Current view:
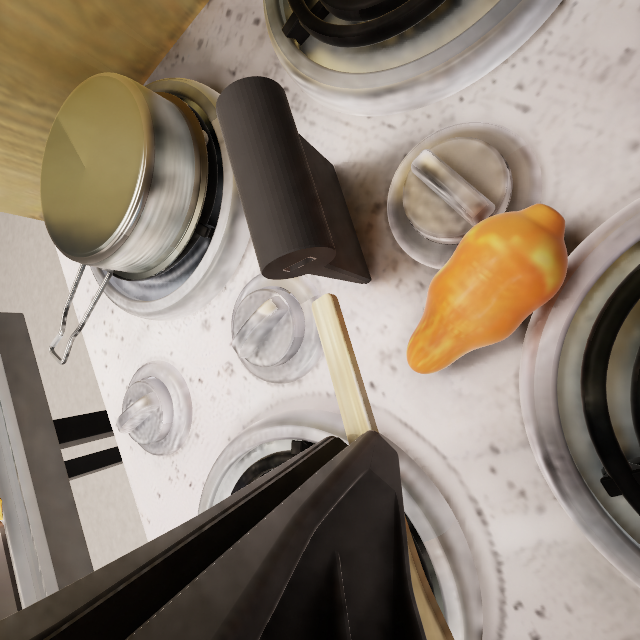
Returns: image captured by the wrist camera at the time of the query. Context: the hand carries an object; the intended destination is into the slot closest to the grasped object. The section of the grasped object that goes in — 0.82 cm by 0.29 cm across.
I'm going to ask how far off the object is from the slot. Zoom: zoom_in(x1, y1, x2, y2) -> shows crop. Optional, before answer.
zoom_in(220, 210, 390, 380)
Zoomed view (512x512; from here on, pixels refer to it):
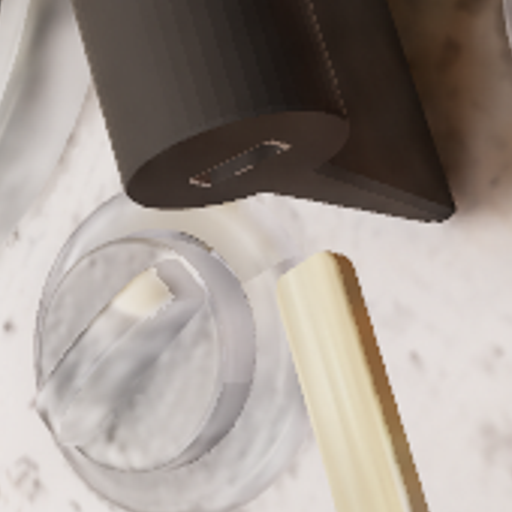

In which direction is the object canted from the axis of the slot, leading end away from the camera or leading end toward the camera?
away

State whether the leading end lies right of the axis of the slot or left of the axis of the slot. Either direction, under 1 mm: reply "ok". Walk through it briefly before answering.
Leading end at x=308, y=267, slot at x=238, y=164
Gap along the axis ≈ 11.9 mm
Pushed straight in, it lands at x=273, y=153
Its miss has a component of 36.5 px right
Scale that way ≈ 10.22 px/mm
Offset = 36.5 / 10.22 = 3.6 mm
Answer: right
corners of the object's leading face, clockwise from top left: x=269, y=283, x=328, y=244, x=348, y=250, x=289, y=288
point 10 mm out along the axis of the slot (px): x=267, y=259
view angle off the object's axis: 65°
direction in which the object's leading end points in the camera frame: [-0.25, -0.89, 0.38]
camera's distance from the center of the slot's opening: 11.5 cm
